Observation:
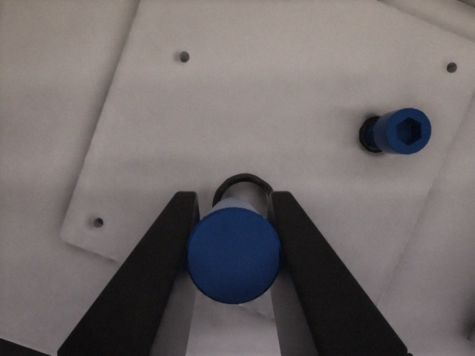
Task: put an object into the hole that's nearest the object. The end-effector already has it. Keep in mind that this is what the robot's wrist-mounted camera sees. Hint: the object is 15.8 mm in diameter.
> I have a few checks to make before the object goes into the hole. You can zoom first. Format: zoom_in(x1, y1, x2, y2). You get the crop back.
zoom_in(140, 140, 330, 330)
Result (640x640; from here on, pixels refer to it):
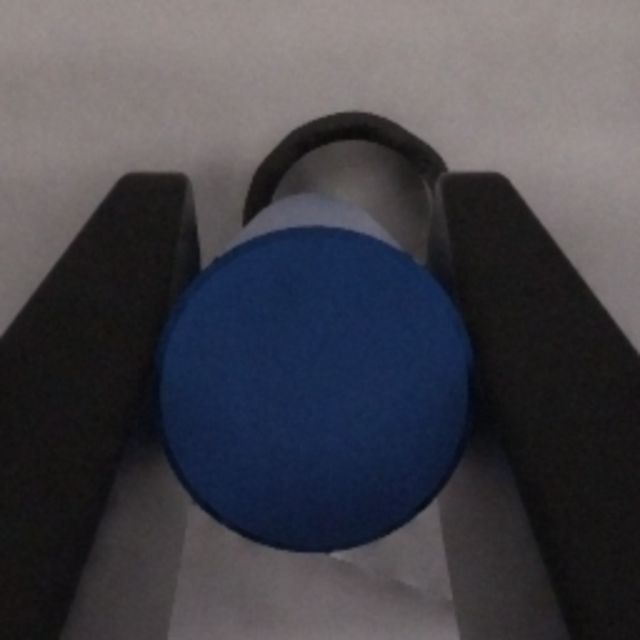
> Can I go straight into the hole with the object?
No. Tilt the object's back end 7° down in the image, pivoting on its leading end. Move the object 4.0 mm right and 4.2 mm up in the image. Then push it straight in.
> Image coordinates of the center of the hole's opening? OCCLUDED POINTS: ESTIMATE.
(353, 224)
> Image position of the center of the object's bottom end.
(313, 275)
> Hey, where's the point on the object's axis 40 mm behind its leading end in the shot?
(314, 353)
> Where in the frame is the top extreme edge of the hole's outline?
(353, 139)
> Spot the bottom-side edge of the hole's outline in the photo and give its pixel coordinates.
(352, 308)
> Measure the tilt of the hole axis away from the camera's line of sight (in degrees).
11°
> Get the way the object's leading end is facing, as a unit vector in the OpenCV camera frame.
[-0.02, 0.03, 1.00]
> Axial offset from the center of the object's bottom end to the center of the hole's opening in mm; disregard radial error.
Unclear when looking along the axis: probably 0 to 9 mm. A side view would settle it.
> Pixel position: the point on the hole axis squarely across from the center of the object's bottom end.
(354, 232)
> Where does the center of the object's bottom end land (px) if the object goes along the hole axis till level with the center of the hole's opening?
(312, 265)
